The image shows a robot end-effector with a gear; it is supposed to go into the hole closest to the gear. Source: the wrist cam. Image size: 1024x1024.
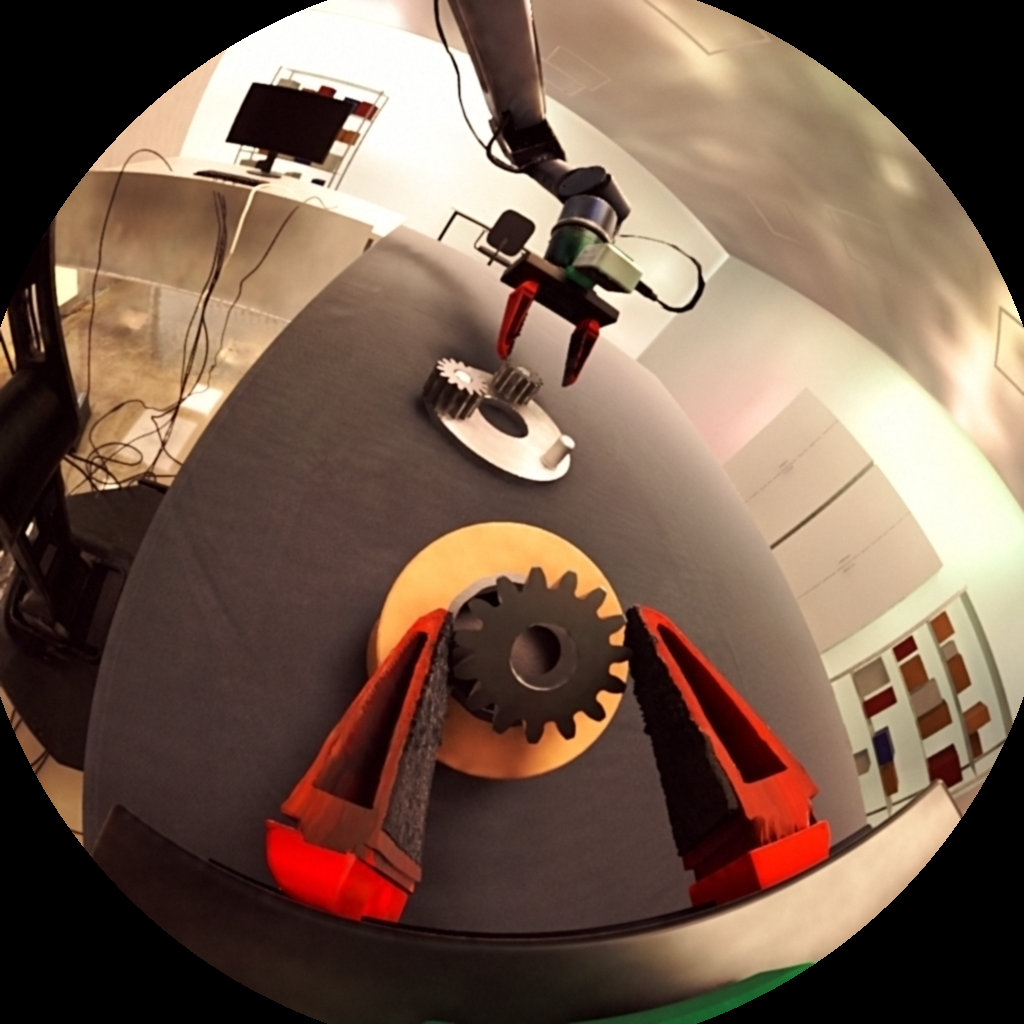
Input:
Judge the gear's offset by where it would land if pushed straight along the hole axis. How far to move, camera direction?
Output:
2.8 mm toward the camera.
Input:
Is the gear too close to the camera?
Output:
No.
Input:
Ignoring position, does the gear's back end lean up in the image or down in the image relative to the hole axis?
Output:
Down
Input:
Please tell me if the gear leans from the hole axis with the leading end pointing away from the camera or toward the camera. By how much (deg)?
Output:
Away, 17°
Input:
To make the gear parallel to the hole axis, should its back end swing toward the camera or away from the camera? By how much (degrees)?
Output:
Away, 17°
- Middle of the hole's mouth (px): [516, 648]
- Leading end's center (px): [535, 650]
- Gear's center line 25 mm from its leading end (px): [544, 656]
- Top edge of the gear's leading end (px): [524, 580]
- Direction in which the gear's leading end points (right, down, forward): [-0.02, 0.31, 0.95]
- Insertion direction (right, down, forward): [-0.31, 0.39, 0.87]
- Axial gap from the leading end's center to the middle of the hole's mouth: 8.3 mm
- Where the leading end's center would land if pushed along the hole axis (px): [525, 651]
